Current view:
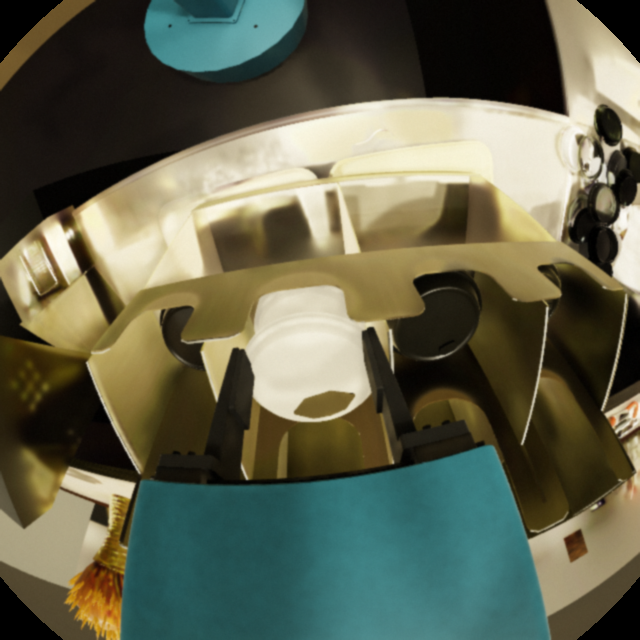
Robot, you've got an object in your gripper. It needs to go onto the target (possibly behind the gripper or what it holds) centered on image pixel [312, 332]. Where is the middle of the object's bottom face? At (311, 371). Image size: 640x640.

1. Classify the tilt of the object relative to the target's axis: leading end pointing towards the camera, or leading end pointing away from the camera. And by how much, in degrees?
Away, 4°
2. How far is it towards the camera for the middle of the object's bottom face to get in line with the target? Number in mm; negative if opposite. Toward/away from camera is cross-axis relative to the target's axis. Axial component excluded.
-0.2
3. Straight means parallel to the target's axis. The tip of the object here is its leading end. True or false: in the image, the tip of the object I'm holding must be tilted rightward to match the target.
True
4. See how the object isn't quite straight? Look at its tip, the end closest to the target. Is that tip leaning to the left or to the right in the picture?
Left
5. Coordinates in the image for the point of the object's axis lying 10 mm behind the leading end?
(311, 382)
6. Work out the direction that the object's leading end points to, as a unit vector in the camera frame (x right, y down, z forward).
[-0.05, -0.52, 0.85]
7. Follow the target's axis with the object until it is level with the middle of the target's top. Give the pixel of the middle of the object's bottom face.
(311, 332)
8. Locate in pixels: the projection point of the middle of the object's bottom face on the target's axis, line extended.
(311, 372)
